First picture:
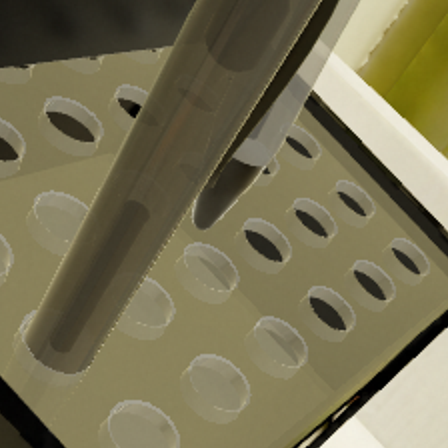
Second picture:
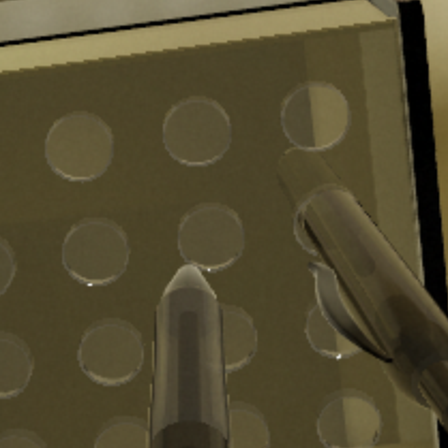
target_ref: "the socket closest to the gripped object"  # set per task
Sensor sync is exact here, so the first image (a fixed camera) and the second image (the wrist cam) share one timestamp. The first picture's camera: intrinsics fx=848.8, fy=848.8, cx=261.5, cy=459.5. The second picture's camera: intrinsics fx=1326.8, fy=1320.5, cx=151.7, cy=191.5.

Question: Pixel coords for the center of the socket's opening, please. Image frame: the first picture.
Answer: (143, 299)

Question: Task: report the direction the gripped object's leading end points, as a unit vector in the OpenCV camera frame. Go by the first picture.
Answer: [-0.45, 0.61, 0.65]

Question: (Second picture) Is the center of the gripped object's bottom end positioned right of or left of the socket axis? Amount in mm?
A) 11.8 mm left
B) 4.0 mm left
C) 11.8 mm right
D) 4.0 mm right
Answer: B

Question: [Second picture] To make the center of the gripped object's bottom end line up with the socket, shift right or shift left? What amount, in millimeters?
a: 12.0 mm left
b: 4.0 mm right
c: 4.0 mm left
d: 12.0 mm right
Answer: b

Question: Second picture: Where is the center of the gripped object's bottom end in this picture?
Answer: (188, 272)

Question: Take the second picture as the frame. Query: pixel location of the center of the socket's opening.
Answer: (211, 239)

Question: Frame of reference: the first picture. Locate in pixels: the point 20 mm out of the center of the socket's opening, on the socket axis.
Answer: (198, 213)

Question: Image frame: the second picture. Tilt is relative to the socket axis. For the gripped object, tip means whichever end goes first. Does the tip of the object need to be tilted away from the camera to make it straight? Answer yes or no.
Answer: yes

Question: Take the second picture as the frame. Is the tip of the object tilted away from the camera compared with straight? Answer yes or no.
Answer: no

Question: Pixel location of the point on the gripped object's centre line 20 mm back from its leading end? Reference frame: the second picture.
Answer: (189, 328)

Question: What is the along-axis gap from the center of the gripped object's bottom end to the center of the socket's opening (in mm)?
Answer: 15.9 mm

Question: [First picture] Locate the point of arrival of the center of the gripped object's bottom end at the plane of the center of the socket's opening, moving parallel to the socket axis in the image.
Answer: (157, 292)

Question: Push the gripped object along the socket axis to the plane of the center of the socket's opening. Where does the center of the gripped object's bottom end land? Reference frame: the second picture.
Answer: (188, 243)

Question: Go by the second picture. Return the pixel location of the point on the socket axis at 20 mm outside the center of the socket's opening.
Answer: (213, 277)

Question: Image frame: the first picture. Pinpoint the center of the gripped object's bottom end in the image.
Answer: (199, 225)

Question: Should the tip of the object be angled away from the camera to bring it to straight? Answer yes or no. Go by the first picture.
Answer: yes
